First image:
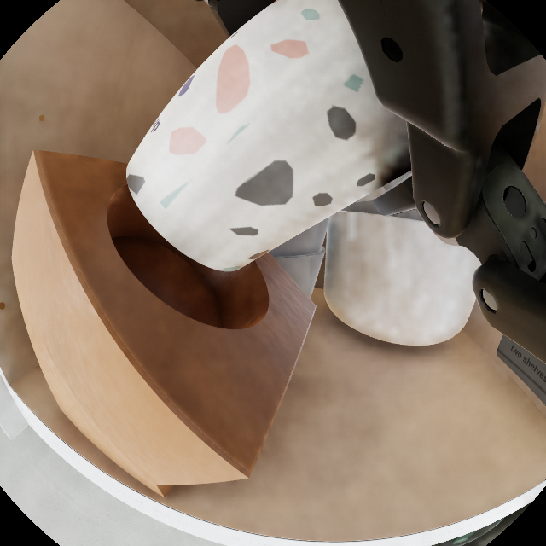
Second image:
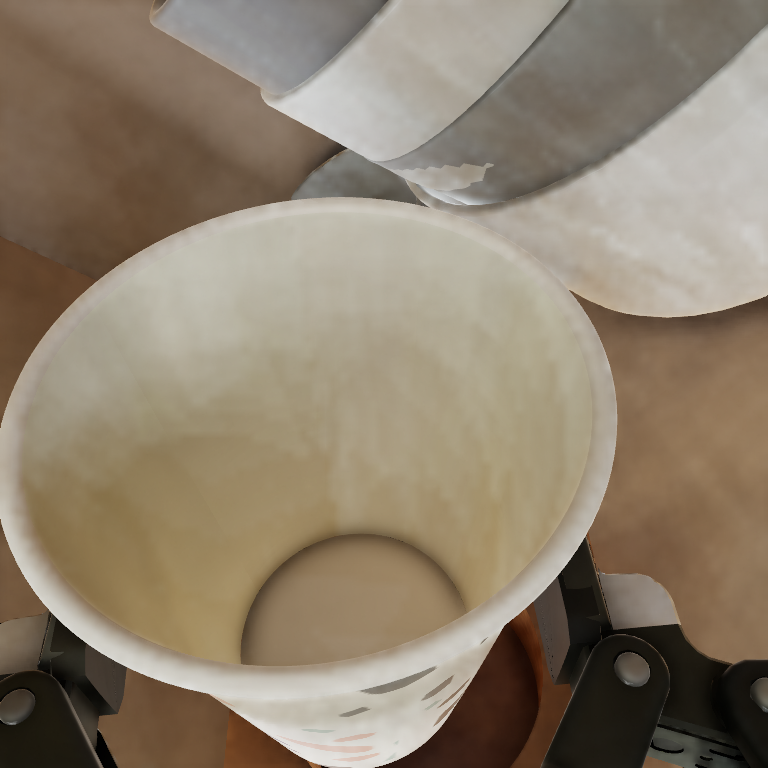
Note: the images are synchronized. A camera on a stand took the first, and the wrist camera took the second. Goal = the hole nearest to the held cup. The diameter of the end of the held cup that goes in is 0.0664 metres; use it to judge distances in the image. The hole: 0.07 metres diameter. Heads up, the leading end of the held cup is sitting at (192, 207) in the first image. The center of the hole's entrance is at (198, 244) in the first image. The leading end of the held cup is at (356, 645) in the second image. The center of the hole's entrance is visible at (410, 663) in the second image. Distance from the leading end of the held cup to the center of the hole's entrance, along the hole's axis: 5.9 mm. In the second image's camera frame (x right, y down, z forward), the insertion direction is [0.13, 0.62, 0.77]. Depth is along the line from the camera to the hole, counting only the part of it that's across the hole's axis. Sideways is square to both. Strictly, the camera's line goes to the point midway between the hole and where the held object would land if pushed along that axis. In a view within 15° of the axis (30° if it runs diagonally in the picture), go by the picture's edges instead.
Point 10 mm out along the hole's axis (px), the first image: (215, 224)
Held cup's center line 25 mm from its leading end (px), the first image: (240, 162)
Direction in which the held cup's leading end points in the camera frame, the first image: [-0.77, 0.55, 0.32]
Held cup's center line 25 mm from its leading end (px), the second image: (350, 608)
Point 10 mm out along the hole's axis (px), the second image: (406, 651)
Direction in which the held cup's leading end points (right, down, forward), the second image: [0.03, 0.64, 0.76]
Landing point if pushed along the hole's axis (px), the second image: (360, 653)
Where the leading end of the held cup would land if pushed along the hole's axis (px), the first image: (183, 218)
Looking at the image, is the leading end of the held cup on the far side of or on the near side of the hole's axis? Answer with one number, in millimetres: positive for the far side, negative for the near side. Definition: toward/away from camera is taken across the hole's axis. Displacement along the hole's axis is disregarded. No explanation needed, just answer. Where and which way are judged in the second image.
9
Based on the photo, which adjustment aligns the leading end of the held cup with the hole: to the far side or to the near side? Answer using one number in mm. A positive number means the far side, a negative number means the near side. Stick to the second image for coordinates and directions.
-9
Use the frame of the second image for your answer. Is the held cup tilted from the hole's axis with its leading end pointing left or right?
Left
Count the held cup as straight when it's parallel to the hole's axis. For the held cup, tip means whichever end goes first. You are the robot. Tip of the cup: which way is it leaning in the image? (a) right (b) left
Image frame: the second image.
b
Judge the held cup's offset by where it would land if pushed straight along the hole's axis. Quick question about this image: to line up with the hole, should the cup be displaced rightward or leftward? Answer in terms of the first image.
It should be displaced rightward.
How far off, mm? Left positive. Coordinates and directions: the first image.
11 mm
